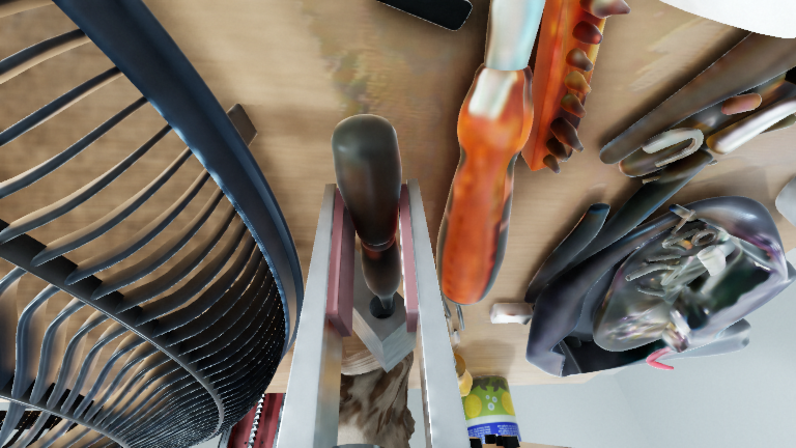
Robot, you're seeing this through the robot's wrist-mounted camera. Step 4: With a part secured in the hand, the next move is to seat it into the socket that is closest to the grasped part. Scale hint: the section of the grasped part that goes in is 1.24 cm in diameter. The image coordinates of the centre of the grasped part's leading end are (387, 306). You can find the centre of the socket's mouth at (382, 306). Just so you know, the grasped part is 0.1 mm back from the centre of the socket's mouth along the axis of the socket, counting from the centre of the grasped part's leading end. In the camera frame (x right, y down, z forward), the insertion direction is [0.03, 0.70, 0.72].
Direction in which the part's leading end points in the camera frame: [0.03, 0.66, 0.75]
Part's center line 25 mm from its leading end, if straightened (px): (384, 279)
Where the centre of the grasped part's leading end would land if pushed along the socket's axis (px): (387, 306)
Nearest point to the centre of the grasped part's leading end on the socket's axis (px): (382, 306)

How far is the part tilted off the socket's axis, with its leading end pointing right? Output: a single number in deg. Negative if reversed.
0.7

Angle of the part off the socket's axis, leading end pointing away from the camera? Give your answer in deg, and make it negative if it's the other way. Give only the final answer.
2.9
